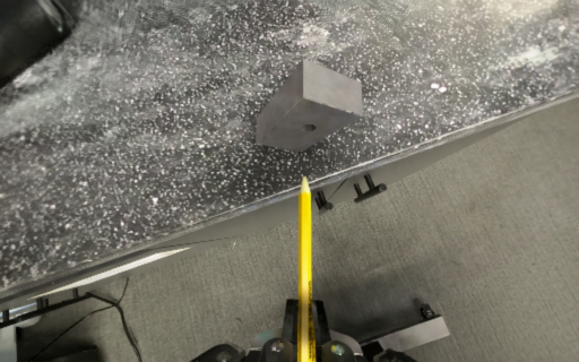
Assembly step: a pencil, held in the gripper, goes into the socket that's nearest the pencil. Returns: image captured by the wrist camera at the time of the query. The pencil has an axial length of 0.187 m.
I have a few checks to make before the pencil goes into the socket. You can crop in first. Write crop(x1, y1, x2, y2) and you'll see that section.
crop(240, 90, 400, 250)
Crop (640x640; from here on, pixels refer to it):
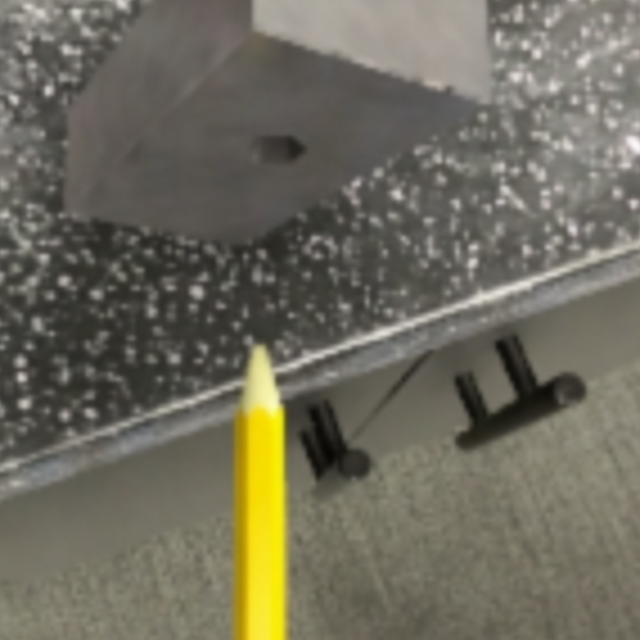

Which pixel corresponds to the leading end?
[259, 344]

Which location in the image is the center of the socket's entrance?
[273, 150]

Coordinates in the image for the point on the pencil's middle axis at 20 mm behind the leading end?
[259, 473]

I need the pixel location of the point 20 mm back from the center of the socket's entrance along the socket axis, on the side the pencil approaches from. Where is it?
[274, 271]

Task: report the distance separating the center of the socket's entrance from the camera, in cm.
14.4 cm

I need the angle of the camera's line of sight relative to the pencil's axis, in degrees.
79 degrees

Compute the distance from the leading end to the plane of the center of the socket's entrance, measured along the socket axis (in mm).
30.5 mm

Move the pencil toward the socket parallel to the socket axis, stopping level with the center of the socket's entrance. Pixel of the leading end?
[258, 161]

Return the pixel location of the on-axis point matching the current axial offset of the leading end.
[274, 338]

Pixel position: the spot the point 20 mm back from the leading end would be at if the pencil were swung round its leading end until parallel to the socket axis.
[259, 473]

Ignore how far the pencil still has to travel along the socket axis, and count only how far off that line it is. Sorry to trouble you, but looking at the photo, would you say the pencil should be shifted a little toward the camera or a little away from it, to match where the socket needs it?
toward

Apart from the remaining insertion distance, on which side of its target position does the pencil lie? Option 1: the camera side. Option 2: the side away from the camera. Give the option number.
2

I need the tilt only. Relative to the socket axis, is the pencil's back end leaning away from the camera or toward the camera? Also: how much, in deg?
away, 2 degrees

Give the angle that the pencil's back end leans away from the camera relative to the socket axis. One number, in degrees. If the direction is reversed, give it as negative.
2

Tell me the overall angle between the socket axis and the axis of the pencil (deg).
2 degrees
